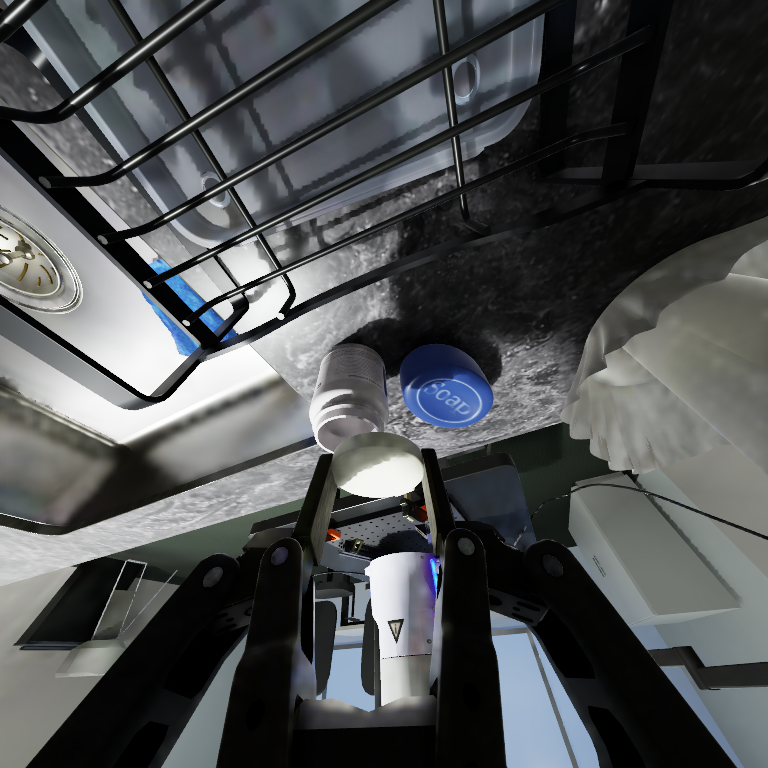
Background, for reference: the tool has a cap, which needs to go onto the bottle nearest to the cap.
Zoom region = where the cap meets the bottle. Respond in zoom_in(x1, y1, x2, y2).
zoom_in(220, 290, 450, 520)
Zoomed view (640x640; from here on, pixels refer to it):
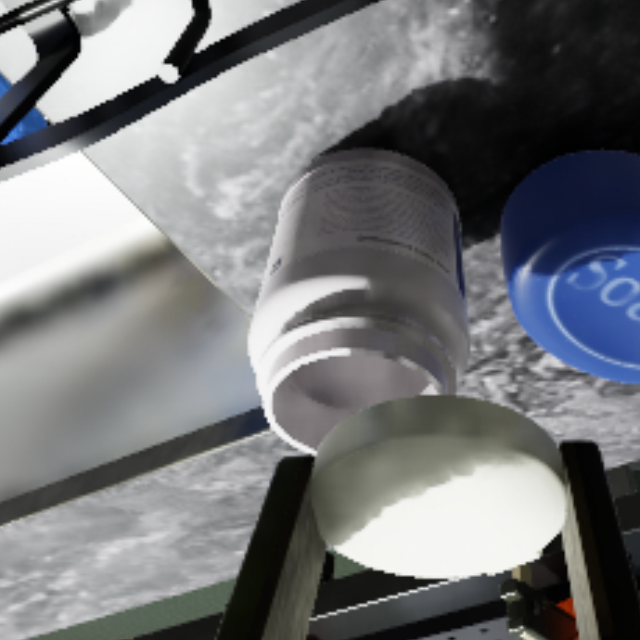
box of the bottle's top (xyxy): [263, 348, 448, 462]
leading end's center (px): (438, 475)
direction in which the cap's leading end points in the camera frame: [-0.01, -0.62, 0.78]
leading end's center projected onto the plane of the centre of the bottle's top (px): (436, 384)
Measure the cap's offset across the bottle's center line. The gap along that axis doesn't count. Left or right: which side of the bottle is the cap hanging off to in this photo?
right
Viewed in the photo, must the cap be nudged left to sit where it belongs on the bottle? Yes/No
Yes
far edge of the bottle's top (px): (358, 462)
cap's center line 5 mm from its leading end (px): (438, 501)
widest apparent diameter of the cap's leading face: 251 px
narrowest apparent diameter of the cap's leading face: 146 px
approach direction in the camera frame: [-0.04, -0.65, 0.76]
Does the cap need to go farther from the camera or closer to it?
Farther from the camera, by 9 mm.
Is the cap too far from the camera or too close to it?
Too close to the camera, by 9 mm.
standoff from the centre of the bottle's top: 20 mm
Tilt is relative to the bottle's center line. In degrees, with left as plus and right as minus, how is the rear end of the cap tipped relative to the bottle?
+2.2°
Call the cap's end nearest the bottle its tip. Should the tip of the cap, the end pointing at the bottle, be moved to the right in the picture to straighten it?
No
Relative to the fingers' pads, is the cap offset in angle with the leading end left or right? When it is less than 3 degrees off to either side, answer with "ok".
ok
